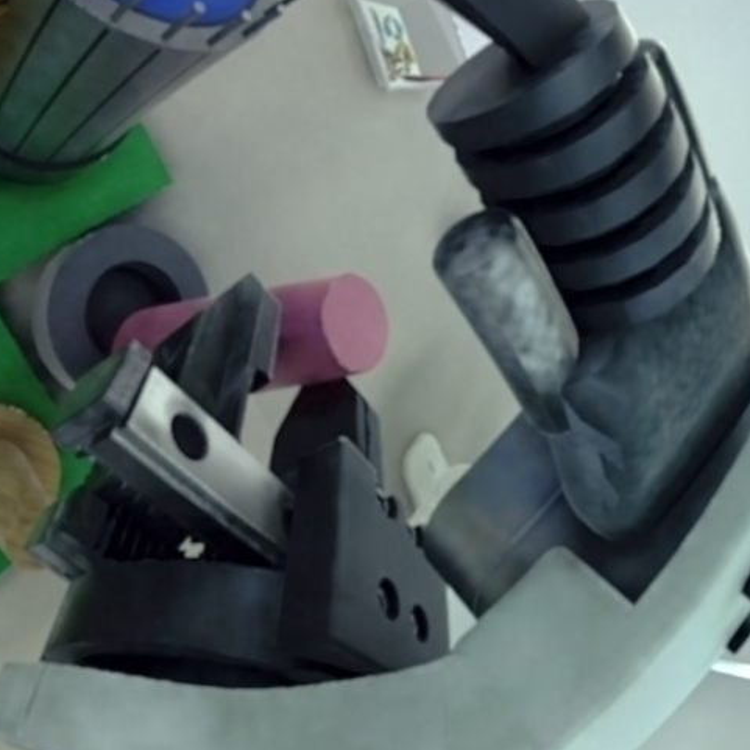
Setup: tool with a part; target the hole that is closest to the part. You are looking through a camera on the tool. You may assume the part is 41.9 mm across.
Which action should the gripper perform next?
Swing the part's rear end 7° down in the image, pivoting on its leading end. Shift the part 17.8 mm up in the image and 7.1 mm towards the camera. Then guide it straight in.

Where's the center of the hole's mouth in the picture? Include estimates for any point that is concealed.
[136, 315]

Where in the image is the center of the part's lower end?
[159, 359]

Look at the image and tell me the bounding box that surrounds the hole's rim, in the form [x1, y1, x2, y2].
[85, 260, 183, 370]

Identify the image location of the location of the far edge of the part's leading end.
[203, 358]

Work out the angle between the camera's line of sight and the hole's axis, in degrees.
26°

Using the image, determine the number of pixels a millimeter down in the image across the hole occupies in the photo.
2.4

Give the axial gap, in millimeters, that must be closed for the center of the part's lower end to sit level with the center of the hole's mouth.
7.2 mm

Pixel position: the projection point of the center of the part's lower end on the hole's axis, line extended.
[144, 314]

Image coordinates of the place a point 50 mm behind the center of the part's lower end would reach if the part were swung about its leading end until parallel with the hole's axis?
[233, 366]
